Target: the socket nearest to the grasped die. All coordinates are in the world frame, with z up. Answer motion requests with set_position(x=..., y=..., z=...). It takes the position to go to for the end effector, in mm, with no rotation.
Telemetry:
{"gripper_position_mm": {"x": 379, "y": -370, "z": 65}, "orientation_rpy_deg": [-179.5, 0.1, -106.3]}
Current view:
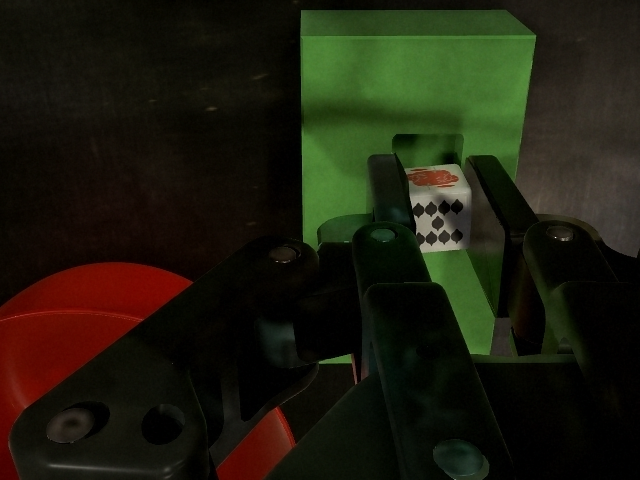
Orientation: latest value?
[-179.5, 0.1, -106.3]
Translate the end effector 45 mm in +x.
set_position(x=424, y=-370, z=65)
